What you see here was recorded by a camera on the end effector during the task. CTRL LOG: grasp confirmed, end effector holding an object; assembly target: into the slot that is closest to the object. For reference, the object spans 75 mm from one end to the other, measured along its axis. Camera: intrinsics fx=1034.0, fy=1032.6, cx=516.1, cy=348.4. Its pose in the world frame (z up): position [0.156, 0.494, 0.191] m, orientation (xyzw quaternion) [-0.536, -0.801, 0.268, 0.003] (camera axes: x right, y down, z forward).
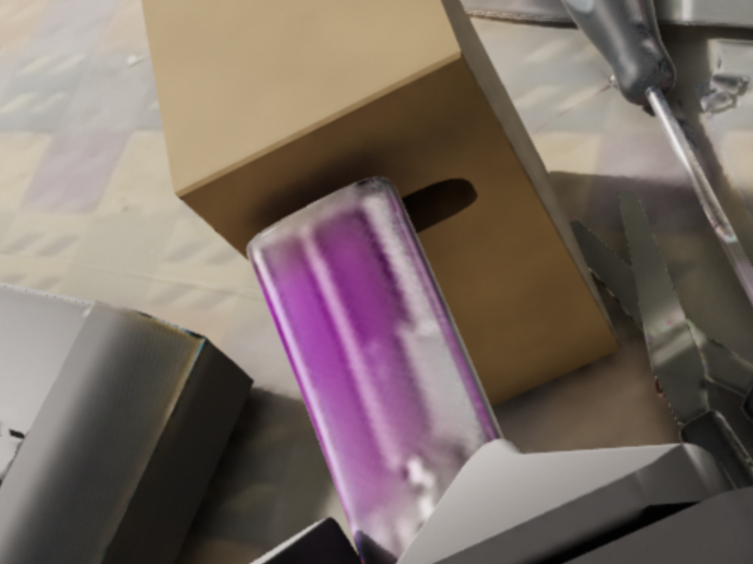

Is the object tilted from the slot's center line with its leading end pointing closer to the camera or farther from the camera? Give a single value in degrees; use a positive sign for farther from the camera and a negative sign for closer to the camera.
-13.0
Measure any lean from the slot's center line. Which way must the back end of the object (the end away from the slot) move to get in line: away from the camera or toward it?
Toward it
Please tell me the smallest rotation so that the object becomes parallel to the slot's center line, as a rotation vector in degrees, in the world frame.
[10, -10, -2]
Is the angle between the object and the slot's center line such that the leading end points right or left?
Left
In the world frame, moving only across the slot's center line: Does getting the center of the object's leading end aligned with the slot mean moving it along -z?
Yes
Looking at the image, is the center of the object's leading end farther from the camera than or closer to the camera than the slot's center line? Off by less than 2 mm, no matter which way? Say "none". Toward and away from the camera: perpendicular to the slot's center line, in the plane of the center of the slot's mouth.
Closer
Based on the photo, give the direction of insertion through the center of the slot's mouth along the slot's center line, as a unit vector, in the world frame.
[-0.72, -0.70, 0.00]
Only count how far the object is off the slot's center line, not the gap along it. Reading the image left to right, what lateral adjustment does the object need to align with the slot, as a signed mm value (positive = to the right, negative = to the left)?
+11.5 mm
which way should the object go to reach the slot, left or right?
right
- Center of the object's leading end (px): [317, 212]
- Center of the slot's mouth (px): [400, 220]
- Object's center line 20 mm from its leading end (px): [364, 336]
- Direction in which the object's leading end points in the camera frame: [-0.38, -0.88, 0.29]
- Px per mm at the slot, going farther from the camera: 4.1
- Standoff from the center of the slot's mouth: 3.7 mm
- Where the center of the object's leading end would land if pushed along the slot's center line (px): [312, 194]
